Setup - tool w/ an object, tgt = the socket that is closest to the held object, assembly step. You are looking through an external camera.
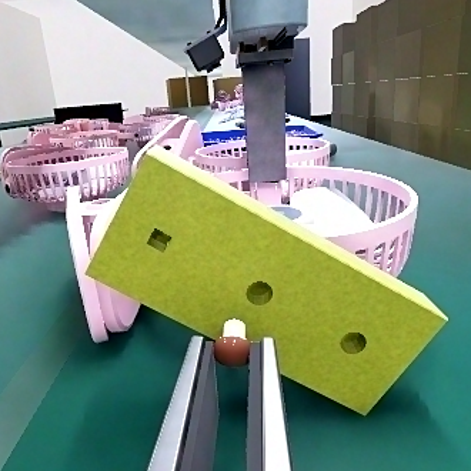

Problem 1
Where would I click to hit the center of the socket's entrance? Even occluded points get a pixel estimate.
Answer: [259, 293]

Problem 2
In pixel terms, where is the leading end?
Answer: [234, 327]

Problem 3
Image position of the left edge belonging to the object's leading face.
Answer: [224, 327]

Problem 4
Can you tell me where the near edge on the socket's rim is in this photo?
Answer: [258, 281]

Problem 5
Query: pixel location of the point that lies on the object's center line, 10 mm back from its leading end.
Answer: [232, 353]

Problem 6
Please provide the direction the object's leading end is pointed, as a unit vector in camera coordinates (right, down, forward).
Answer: [0.10, -0.50, 0.86]

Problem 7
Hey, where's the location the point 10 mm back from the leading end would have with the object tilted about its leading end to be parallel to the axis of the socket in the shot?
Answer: [235, 346]

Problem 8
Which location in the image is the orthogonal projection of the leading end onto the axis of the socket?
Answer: [265, 330]

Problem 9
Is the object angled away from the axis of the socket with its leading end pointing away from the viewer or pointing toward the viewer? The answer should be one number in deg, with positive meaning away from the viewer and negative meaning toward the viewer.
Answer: -13

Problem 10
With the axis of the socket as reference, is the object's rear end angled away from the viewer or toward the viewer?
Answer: Away

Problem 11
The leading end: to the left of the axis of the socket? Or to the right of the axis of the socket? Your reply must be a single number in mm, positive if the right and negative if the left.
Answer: -10

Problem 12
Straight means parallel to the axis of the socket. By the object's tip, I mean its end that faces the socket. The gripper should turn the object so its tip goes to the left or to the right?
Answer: So the tip goes to the left.

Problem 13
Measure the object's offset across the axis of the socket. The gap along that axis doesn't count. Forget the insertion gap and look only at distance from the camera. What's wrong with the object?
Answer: Too close to the camera.

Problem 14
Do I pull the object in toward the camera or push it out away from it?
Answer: Push it out away from the camera, 2 mm.
